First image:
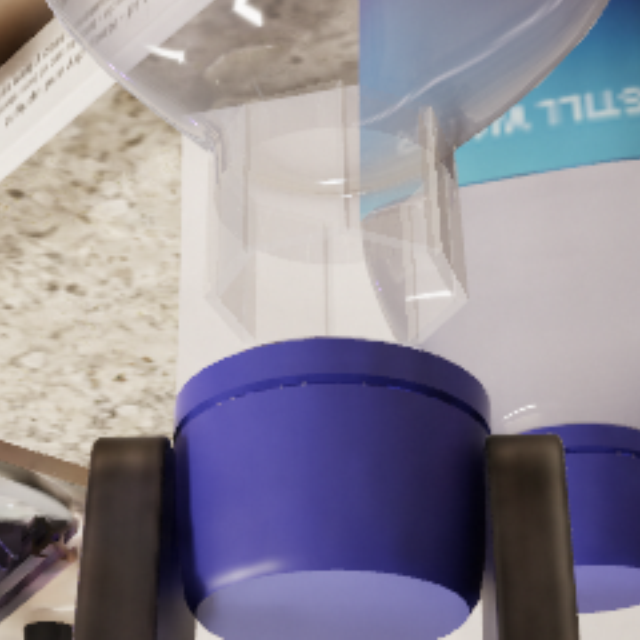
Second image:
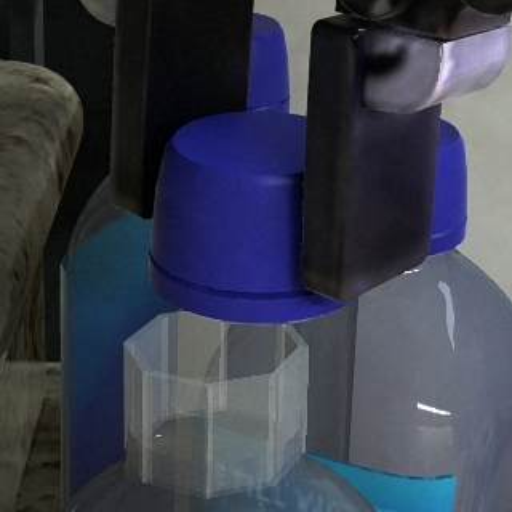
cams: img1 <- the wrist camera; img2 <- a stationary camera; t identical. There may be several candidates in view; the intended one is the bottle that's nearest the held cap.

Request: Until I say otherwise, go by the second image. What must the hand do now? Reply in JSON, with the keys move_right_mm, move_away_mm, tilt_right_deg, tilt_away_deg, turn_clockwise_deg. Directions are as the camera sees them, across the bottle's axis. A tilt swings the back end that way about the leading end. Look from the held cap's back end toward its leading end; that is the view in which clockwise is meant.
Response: {"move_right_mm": -5.9, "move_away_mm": -4.8, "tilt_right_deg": 0, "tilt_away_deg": 1, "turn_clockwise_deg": 0}
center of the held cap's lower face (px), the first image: [333, 406]
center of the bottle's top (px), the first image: [337, 299]
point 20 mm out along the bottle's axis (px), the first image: [342, 489]
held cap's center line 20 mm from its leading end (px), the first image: [333, 601]
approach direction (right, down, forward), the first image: [-0.03, -0.85, 0.53]
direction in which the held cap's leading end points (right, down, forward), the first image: [-0.01, -0.84, 0.54]
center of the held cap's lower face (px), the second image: [259, 279]
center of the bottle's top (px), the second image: [217, 344]
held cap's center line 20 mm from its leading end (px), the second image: [263, 151]
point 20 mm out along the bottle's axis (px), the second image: [219, 215]
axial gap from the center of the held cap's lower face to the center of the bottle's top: 8.0 mm
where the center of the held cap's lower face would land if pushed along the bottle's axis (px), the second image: [258, 329]
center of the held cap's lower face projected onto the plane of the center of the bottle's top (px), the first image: [331, 336]
